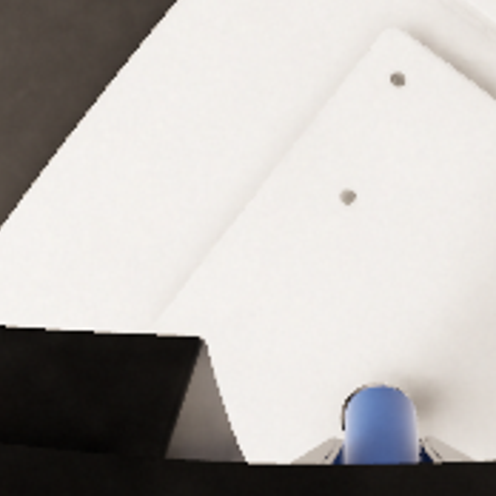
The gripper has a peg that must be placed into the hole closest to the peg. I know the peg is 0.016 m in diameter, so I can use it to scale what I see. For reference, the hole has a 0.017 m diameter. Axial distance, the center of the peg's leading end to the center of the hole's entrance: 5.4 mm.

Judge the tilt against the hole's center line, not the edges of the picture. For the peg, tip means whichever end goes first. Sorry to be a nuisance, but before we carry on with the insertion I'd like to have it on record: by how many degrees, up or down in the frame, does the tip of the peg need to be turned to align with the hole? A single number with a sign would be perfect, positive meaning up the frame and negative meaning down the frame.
-15°

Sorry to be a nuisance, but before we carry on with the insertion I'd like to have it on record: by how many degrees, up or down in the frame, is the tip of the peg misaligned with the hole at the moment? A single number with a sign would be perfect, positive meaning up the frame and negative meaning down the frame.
+15°
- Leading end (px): (380, 416)
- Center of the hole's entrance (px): (377, 418)
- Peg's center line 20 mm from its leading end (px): (381, 459)
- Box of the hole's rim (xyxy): [341, 383, 414, 452]
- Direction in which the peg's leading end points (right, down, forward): [0.00, -0.10, 0.99]
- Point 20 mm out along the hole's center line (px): (379, 438)
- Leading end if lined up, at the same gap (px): (378, 423)
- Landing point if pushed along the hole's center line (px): (380, 411)
